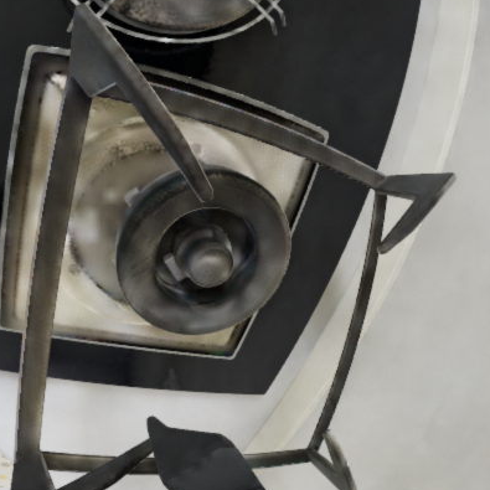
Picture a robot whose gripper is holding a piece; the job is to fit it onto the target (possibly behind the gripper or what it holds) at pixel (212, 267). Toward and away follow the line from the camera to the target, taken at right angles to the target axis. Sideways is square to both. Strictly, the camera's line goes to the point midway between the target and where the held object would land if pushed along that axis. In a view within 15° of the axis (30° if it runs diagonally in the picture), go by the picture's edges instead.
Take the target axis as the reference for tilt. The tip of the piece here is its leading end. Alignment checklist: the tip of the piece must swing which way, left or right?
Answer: right
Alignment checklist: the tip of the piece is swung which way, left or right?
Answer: left
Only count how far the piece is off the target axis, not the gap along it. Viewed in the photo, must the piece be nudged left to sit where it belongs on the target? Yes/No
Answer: No
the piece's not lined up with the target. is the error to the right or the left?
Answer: to the left
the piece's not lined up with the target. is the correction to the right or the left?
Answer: to the right
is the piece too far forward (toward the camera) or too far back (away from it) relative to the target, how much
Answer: too far back, 3 mm
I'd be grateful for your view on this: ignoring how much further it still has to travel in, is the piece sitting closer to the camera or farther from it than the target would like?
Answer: farther
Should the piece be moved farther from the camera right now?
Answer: No
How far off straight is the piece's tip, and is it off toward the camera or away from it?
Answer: 13°, away from the camera
